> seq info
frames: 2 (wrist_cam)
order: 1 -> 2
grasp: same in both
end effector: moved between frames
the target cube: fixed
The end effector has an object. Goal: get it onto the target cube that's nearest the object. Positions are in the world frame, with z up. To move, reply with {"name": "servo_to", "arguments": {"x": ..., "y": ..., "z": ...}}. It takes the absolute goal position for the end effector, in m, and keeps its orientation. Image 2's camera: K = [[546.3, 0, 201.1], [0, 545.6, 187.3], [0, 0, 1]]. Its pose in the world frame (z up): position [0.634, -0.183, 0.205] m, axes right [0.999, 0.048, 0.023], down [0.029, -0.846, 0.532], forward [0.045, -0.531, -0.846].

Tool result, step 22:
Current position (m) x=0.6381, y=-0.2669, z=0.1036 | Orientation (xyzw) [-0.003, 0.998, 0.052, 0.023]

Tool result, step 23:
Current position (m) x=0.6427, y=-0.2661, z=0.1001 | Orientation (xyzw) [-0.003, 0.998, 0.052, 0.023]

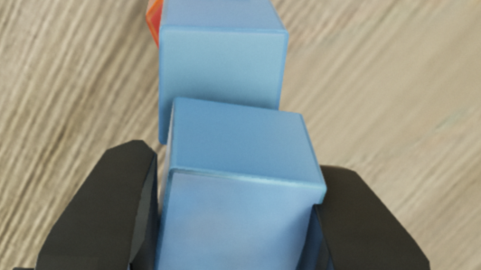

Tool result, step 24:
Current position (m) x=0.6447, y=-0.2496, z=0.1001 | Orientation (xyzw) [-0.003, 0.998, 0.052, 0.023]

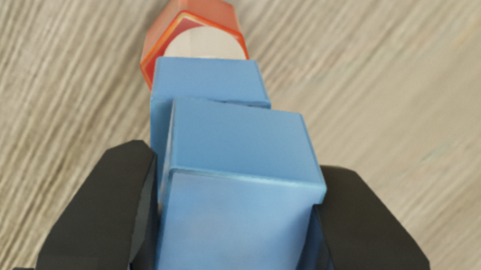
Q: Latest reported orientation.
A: [-0.003, 0.998, 0.052, 0.023]
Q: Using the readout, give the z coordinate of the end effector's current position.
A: 0.1001 m
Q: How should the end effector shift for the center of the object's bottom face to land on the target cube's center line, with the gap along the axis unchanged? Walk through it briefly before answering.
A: Now at x=0.6447, y=-0.2496, z=0.1001
Move by x=-0.0046, y=-0.0009, z=0.0000
x: 0.6447 - 0.0046 = 0.6401
y: -0.2496 - 0.0009 = -0.2505
z: 0.1001 + 0.0000 = 0.1001
So: {"name": "servo_to", "arguments": {"x": 0.6401, "y": -0.2505, "z": 0.1001}}
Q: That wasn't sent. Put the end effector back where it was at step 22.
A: {"name": "servo_to", "arguments": {"x": 0.6381, "y": -0.2669, "z": 0.1036}}
